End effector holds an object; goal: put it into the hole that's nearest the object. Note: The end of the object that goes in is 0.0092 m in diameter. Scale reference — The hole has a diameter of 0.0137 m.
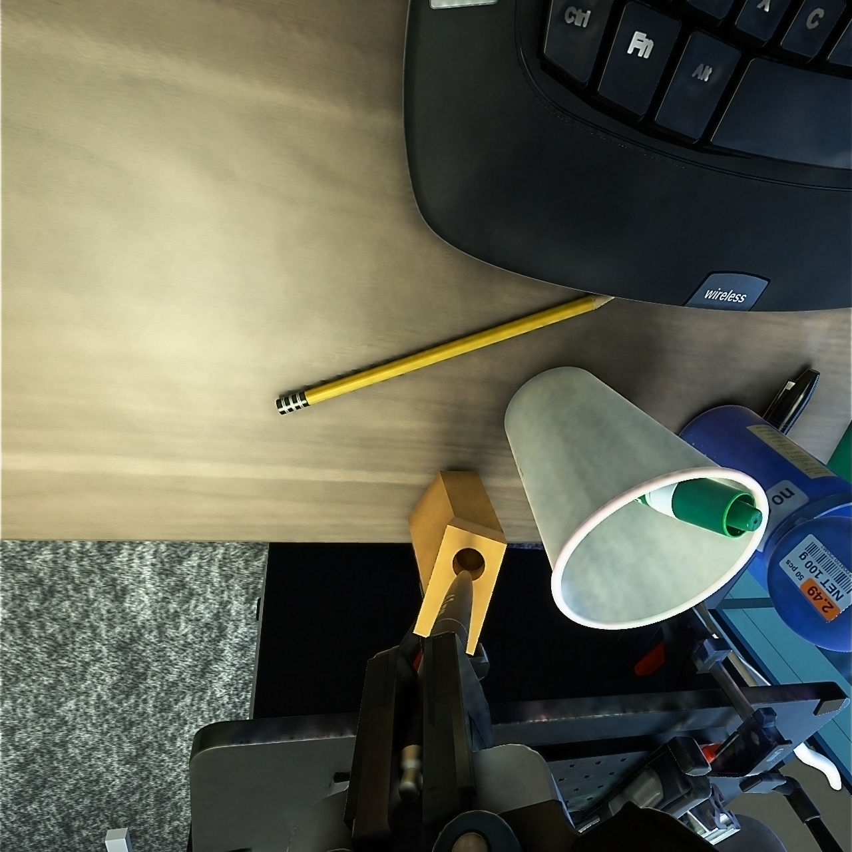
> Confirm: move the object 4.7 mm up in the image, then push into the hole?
No. Tilt the object's back end 3° up in the image, pivoting on its leading end. Then make that move, and push it straight in.
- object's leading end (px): [464, 576]
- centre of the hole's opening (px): [468, 564]
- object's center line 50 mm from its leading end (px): [455, 614]
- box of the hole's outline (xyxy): [452, 548, 484, 581]
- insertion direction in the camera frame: [0.12, 0.11, 0.99]
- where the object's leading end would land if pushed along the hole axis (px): [465, 576]
